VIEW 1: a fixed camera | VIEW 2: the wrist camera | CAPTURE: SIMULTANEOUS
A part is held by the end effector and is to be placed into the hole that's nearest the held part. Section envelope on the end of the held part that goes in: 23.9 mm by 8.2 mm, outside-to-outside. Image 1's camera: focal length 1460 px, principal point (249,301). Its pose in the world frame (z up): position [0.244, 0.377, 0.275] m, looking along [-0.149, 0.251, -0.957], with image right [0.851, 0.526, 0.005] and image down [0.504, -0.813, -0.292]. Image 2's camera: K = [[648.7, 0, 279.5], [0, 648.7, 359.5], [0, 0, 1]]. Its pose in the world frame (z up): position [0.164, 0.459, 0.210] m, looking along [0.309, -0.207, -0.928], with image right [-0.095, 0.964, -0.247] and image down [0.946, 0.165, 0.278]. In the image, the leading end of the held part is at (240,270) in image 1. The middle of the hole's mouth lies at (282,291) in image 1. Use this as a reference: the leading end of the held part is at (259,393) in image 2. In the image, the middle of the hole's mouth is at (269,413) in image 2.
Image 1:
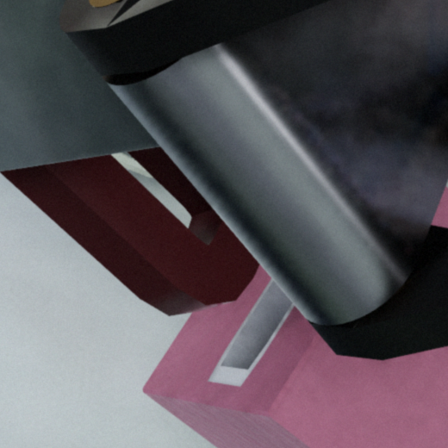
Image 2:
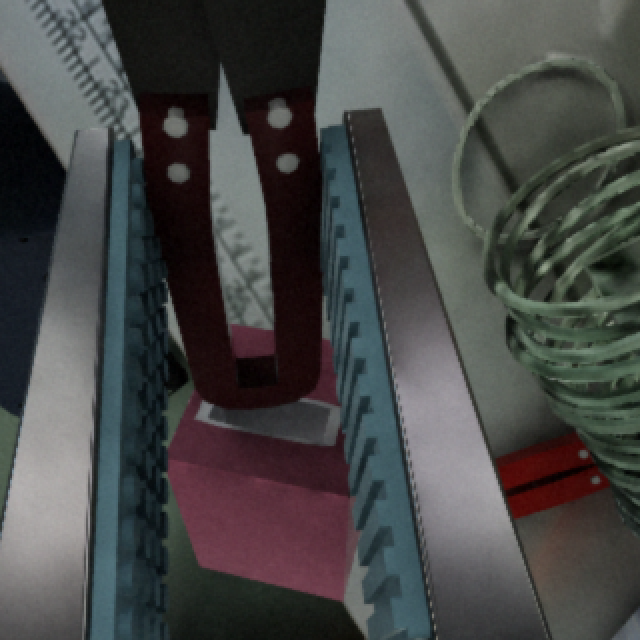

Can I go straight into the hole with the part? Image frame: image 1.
No. Tilt the part's back end 4 degrees down in the image and 5 degrees away from the camera, pivoting on its leading end. Turn it 20 degrees clockwise, as seen from its back end. Shift the part 1.4 mm up in the image and 0.7 mm away from the camera. Then push it straight in.

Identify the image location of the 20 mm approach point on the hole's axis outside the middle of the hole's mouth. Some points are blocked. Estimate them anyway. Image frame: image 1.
(173,201)

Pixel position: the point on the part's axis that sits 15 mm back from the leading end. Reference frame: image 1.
(165,197)

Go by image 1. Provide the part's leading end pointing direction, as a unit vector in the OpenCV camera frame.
[0.64, 0.61, 0.46]

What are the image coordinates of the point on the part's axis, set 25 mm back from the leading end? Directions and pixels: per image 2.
(250,317)

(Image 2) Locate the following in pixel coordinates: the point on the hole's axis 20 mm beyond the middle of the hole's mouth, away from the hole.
(262,351)

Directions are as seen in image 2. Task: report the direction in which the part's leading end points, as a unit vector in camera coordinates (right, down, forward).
[0.03, 0.57, 0.82]

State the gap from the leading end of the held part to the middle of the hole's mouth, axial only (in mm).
6.9 mm

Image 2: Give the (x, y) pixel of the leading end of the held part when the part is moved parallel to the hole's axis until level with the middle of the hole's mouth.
(262,413)

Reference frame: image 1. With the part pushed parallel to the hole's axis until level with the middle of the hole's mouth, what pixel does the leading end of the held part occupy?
(278,300)
